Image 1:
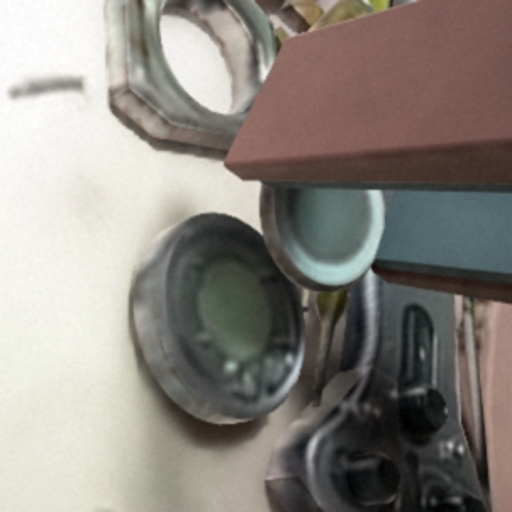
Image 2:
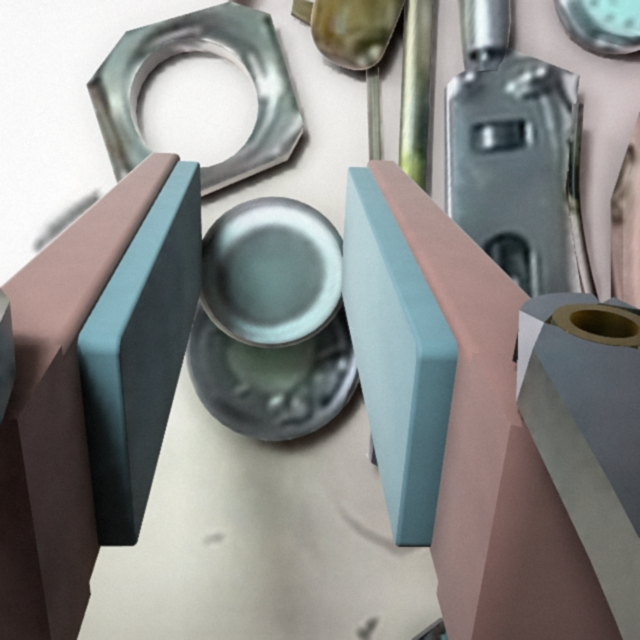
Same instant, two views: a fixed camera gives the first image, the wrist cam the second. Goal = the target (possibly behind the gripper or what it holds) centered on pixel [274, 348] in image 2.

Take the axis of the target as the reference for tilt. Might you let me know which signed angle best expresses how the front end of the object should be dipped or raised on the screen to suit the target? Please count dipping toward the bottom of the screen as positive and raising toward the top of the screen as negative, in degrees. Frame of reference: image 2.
+13°

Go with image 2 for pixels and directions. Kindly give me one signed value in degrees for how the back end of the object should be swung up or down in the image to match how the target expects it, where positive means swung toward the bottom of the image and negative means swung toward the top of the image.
-13°

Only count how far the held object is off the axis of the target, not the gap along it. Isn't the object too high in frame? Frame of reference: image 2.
Yes

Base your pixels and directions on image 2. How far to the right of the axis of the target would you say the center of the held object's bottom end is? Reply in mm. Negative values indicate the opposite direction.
0
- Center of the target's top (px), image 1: [238, 311]
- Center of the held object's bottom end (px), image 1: [316, 213]
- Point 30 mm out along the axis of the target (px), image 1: [410, 255]
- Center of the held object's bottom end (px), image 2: [272, 272]
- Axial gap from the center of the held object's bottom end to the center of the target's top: 13 mm
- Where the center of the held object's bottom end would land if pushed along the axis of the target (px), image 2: [272, 276]
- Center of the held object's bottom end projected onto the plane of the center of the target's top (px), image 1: [248, 240]

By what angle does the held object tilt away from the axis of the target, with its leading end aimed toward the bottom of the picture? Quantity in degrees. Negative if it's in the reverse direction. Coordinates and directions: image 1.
-10

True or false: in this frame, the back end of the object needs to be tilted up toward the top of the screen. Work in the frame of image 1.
True
